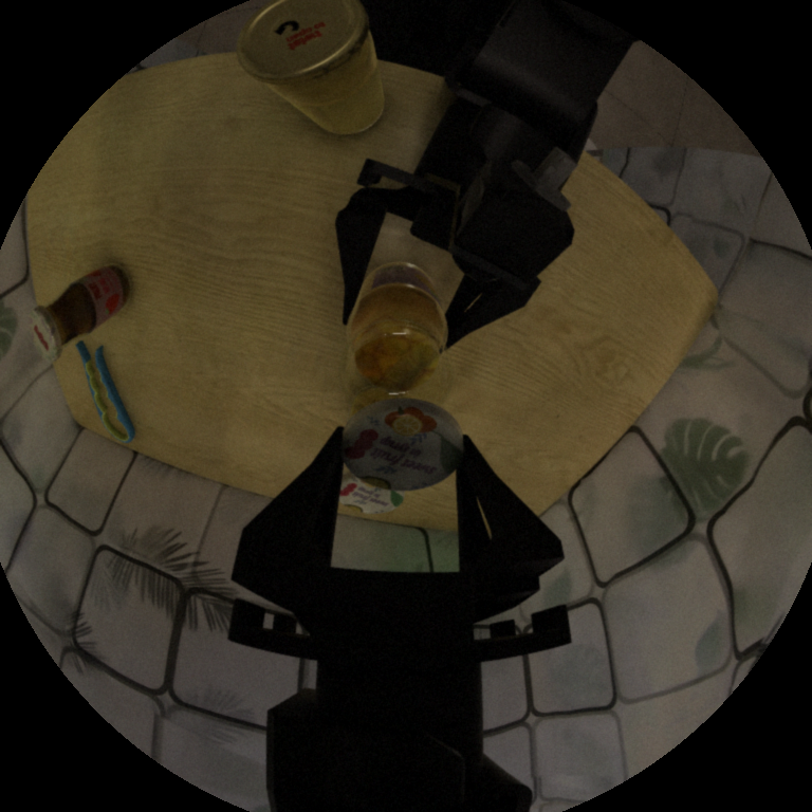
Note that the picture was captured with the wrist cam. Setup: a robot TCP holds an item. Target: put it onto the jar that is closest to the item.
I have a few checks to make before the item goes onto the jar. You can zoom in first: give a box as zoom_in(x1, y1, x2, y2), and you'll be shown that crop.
zoom_in(260, 300, 490, 530)
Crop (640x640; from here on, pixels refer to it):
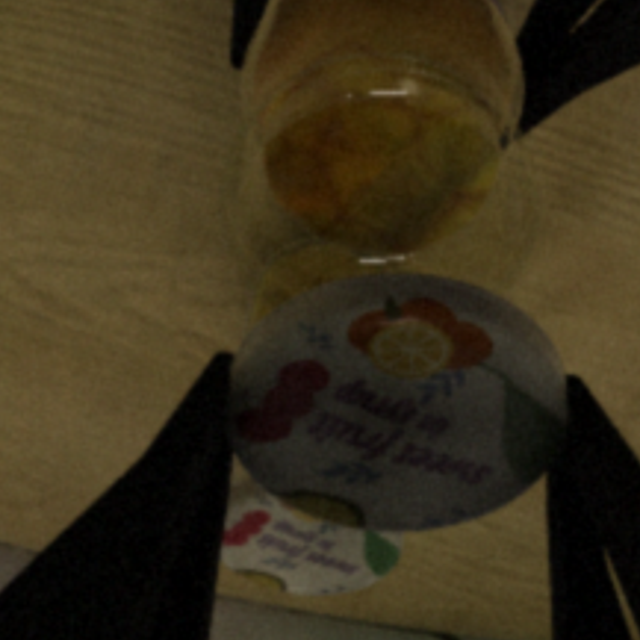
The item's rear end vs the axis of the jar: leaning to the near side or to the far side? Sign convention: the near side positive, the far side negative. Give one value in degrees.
-0.6
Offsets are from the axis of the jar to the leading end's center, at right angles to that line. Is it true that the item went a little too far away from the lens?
Yes
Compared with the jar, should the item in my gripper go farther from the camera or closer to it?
It should go closer to the camera.
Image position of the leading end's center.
[396, 403]
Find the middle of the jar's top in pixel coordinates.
[379, 231]
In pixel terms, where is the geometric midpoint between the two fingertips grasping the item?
[397, 386]
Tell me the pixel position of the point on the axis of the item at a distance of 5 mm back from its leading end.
[396, 424]
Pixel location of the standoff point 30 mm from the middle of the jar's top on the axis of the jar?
[377, 355]
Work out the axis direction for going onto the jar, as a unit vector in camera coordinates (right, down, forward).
[-0.02, -0.64, 0.77]
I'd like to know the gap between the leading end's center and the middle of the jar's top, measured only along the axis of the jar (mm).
14 mm
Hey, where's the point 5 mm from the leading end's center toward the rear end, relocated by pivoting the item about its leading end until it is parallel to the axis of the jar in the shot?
[396, 424]
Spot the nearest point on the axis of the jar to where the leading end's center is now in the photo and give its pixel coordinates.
[378, 283]
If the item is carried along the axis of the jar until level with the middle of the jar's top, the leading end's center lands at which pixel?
[396, 349]
